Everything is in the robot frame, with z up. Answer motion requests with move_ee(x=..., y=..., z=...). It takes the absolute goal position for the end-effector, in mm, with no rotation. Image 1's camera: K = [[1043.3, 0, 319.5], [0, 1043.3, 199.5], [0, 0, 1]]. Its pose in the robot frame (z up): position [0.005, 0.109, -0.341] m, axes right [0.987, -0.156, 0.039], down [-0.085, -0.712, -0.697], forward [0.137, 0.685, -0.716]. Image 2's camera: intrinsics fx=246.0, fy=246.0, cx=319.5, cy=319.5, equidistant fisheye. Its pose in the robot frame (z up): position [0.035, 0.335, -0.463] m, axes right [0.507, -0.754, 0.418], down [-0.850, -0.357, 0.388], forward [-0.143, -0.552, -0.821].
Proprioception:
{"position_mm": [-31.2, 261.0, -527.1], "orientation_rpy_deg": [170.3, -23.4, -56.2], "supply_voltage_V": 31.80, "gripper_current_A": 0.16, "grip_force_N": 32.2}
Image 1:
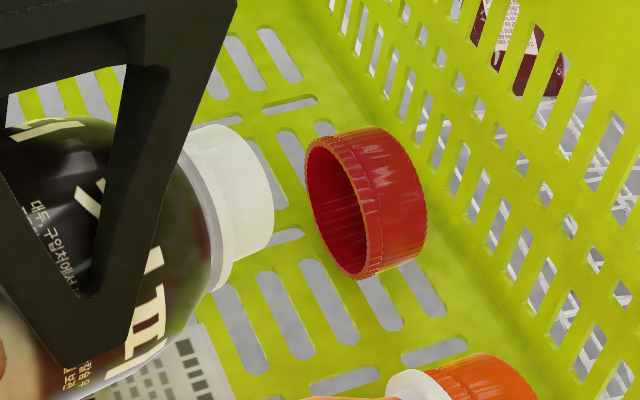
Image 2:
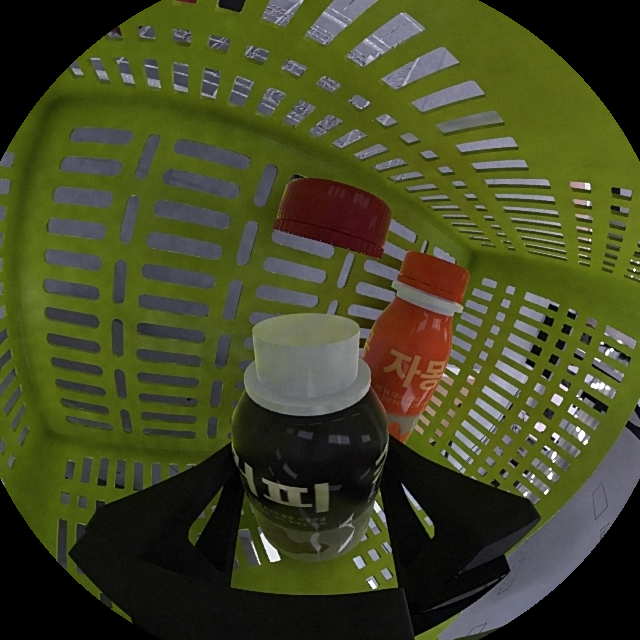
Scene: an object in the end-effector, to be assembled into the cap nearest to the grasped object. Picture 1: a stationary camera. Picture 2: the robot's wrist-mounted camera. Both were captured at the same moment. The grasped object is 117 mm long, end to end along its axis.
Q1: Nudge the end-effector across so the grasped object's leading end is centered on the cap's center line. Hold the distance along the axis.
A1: move_ee(x=-29.5, y=255.1, z=-540.1)
